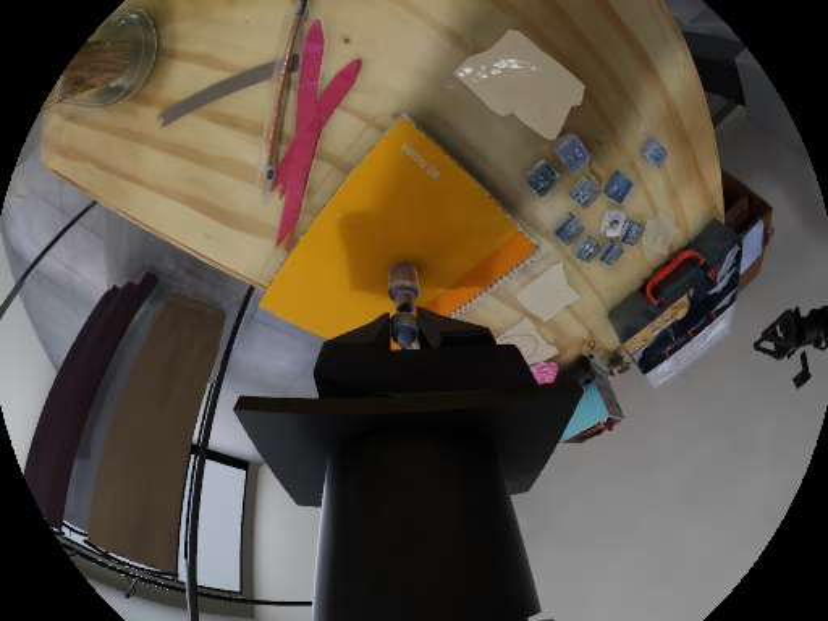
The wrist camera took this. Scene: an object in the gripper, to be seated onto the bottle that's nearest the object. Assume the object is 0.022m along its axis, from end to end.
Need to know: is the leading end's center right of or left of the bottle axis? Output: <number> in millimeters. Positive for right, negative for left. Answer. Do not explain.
-2.3
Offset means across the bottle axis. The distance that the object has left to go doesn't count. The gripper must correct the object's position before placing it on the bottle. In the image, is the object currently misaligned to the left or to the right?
To the left
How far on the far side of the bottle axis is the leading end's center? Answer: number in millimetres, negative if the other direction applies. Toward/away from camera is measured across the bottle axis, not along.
-3.9
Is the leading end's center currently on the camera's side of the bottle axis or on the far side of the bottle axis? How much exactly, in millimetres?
camera's side, 3.9 mm
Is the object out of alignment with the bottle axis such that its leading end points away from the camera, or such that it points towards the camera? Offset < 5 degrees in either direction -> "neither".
away
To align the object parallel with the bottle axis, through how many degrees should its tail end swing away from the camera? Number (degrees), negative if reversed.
12
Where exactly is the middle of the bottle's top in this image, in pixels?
x=405, y=309
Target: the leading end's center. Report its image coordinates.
x=403, y=322
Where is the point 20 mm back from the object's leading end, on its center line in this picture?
x=404, y=343
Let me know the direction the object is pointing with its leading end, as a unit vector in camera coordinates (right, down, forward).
[-0.08, -0.55, 0.83]
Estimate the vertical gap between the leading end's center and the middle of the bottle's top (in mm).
15.0 mm
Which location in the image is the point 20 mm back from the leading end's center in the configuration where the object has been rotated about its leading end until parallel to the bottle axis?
x=405, y=348
